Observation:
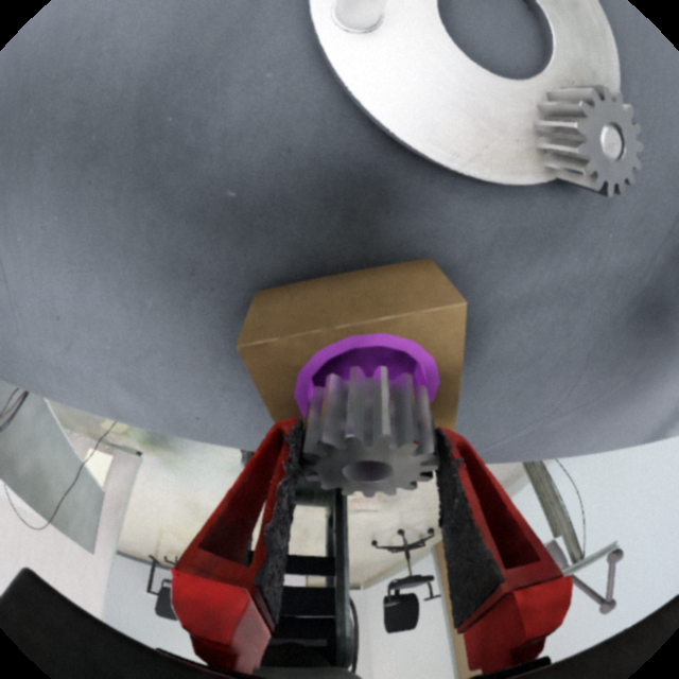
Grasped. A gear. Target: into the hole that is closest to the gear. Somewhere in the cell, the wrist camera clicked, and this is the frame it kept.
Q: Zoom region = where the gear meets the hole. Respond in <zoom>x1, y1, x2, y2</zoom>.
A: <zoom>270, 290, 480, 500</zoom>
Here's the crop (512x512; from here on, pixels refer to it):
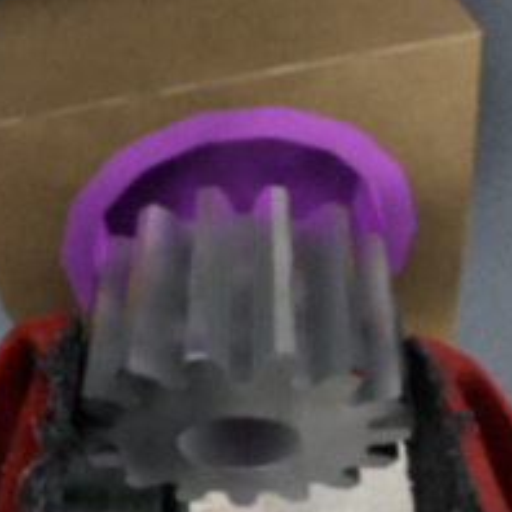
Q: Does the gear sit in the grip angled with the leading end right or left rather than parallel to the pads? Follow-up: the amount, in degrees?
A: left, 0.1°
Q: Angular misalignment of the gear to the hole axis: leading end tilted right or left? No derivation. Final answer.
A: right
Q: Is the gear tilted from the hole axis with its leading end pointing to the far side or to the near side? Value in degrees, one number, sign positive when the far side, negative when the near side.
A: -2.5
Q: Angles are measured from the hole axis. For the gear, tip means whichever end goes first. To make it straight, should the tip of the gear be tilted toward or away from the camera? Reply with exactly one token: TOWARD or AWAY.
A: AWAY
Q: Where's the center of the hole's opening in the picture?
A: (241, 254)
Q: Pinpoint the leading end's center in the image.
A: (244, 288)
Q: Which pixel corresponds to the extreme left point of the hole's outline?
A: (97, 278)
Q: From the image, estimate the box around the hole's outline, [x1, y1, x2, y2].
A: [93, 137, 383, 343]
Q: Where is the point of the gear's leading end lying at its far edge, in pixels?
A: (258, 366)
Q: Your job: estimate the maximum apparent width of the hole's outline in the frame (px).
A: 293 px
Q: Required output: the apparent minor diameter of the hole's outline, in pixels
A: 203 px
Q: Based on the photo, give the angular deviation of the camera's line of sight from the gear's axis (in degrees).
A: 52.0°
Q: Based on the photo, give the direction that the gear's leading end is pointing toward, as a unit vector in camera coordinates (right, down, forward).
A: [0.08, -0.63, 0.77]
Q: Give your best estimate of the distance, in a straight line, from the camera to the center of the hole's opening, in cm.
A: 11.3 cm
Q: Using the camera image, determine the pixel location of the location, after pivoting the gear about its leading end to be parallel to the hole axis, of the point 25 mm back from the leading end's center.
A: (269, 439)
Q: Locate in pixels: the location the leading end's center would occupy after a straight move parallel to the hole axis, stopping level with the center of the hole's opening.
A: (238, 252)
